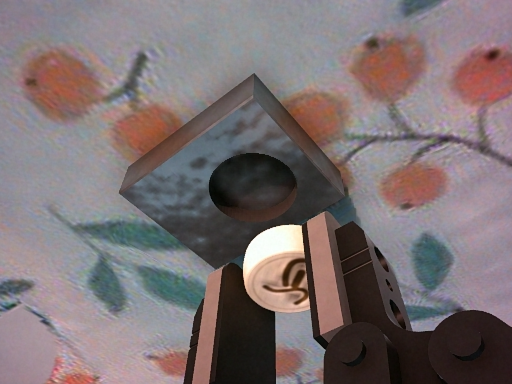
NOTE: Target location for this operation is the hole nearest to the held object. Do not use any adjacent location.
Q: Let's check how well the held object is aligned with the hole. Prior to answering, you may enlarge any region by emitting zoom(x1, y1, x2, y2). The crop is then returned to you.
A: zoom(140, 90, 410, 360)
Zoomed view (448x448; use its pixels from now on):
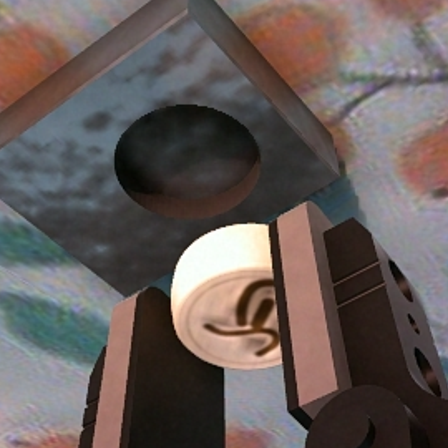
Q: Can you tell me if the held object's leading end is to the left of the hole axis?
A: No
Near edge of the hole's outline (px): (185, 104)
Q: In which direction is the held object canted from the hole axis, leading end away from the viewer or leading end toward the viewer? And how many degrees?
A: 2° away
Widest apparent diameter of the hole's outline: 147 px
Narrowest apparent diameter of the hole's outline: 114 px
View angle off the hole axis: 39°
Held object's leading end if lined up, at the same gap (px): (184, 260)
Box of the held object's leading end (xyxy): [173, 220, 320, 326]
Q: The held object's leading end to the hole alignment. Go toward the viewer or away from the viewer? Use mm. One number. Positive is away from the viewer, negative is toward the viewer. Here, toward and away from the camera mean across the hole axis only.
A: -4
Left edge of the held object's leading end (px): (173, 278)
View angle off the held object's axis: 45°
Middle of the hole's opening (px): (187, 165)
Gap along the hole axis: 25 mm
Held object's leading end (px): (247, 276)
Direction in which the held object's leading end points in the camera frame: [0.00, -0.60, 0.80]
